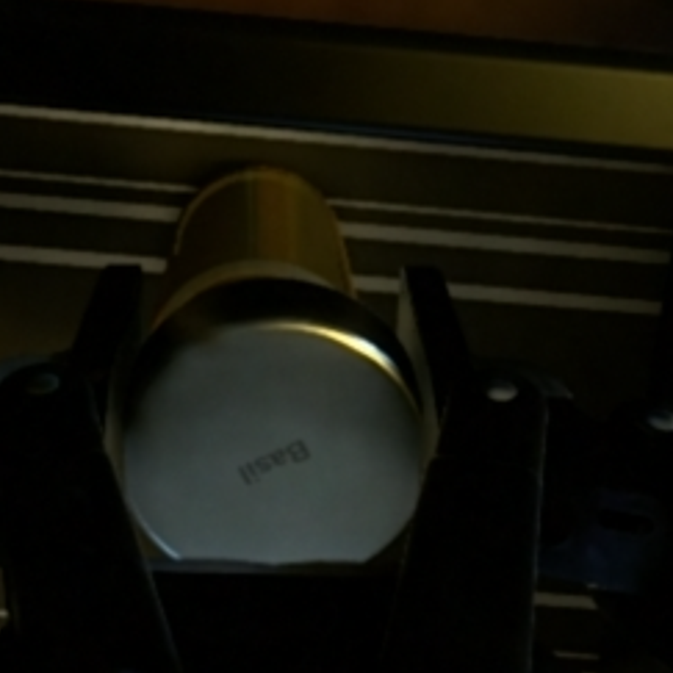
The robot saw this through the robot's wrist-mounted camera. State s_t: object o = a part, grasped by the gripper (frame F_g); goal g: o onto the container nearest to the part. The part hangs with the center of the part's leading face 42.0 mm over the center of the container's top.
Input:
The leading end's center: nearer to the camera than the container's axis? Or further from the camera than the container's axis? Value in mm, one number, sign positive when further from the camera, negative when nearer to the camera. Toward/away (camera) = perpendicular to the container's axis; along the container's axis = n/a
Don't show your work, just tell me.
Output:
-13.7
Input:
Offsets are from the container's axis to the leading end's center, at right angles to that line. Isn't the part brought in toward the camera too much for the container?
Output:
Yes
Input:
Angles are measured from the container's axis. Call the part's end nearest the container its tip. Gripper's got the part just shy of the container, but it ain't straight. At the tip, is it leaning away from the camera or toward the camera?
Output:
Toward
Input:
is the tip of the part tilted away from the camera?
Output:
no
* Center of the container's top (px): [256, 370]
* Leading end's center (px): [272, 408]
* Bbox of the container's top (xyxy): [147, 265, 367, 471]
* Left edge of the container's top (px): [146, 372]
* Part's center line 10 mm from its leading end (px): [273, 448]
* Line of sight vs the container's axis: 25 degrees
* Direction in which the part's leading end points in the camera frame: [-0.02, -0.30, 0.95]
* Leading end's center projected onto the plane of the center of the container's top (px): [269, 303]
